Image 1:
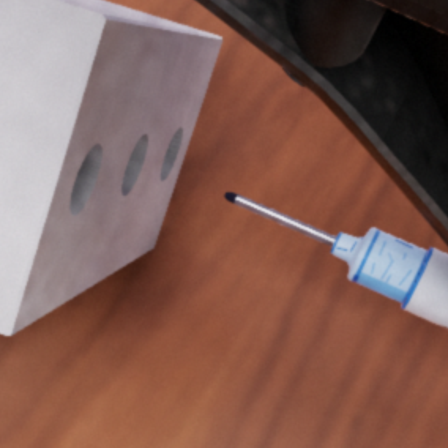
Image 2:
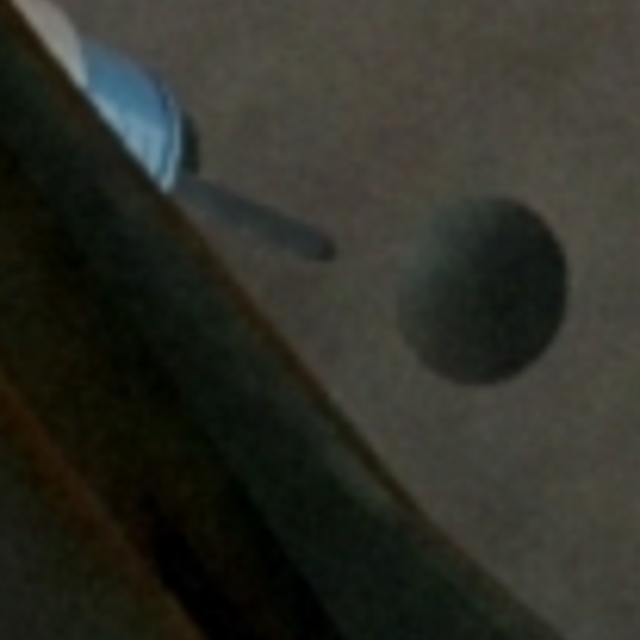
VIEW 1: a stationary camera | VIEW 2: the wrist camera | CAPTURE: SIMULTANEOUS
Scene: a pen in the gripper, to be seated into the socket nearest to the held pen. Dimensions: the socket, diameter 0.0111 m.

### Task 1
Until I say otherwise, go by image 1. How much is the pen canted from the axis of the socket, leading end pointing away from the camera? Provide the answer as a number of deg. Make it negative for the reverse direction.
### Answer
+0.4
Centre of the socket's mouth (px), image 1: [135, 165]
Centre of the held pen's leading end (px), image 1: [225, 194]
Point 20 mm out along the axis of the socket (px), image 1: [246, 204]
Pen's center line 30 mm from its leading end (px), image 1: [398, 270]
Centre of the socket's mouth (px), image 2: [480, 290]
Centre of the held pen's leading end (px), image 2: [330, 252]
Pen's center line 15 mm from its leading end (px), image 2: [188, 190]
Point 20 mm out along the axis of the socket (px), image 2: [301, 236]
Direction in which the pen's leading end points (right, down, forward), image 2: [0.57, 0.25, 0.78]
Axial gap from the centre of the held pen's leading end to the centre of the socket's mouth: 16.0 mm
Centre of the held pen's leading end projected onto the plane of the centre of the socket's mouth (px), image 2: [471, 294]
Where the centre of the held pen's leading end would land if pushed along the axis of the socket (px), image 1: [136, 162]
